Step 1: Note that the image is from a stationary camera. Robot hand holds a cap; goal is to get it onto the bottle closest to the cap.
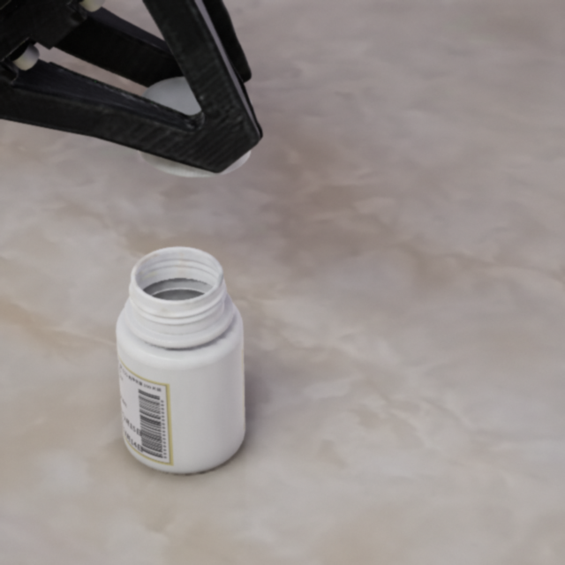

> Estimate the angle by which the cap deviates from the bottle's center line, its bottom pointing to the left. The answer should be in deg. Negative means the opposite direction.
+4

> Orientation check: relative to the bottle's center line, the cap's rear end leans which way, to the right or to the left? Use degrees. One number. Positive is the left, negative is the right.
-4

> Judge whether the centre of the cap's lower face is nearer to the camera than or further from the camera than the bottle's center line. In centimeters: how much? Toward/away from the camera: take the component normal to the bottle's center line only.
Further, 0.19 cm

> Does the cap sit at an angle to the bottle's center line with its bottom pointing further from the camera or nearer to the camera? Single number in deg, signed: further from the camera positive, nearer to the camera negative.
-2

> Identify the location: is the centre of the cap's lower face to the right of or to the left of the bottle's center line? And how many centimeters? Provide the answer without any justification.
Right, 0.57 cm

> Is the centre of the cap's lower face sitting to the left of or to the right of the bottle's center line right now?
Right

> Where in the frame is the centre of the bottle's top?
(177, 274)

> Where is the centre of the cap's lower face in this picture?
(194, 147)

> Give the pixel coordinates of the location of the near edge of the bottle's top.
(178, 303)

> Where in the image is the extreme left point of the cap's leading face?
(136, 145)

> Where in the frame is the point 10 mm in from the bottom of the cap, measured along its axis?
(195, 113)

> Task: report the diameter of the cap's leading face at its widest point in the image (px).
114 px

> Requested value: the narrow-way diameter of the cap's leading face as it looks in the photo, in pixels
61 px

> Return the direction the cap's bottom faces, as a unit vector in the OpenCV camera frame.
[-0.07, 0.81, 0.58]

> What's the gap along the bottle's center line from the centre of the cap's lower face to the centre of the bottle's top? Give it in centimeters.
3.87 cm

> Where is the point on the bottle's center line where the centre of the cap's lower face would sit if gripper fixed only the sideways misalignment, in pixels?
(171, 152)

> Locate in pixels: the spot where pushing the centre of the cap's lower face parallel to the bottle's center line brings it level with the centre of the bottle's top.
(198, 268)

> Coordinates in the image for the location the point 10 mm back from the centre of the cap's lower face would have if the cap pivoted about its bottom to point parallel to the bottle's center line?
(192, 114)
